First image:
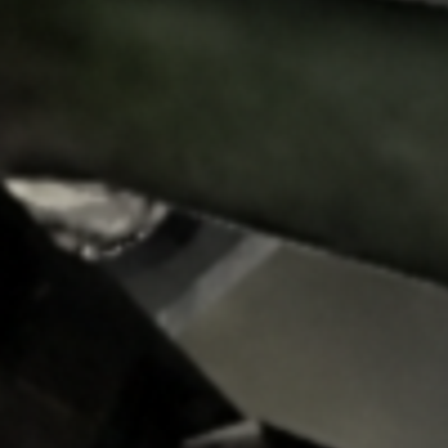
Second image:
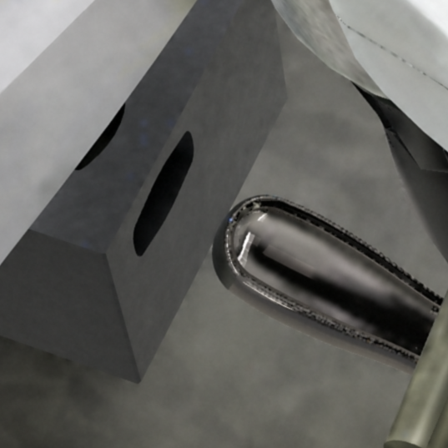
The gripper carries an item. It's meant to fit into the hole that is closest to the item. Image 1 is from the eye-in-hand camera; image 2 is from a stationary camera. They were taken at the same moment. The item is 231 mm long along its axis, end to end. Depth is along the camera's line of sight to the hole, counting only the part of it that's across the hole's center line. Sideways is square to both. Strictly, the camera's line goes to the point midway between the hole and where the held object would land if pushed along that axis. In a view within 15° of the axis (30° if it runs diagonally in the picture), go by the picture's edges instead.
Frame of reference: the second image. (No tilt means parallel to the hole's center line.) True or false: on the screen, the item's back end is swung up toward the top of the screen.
False

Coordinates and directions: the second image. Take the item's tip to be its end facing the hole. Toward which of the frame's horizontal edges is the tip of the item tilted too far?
Toward the top edge

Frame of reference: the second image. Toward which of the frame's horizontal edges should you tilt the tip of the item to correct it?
Toward the bottom edge

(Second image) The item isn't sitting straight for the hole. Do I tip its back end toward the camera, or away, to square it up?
Toward

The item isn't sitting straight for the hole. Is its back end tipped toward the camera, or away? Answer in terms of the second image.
Away

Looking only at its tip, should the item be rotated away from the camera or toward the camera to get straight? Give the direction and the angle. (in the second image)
Away from the camera, 20°

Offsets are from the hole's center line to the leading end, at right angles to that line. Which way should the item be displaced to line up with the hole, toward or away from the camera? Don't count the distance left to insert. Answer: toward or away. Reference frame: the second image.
away

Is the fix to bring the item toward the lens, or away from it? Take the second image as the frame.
Away from the lens, 2 mm.

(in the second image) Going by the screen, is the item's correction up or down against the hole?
The correction is up on the screen.

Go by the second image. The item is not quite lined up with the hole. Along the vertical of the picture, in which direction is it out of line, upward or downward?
Downward

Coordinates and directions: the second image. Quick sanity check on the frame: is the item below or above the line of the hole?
Below
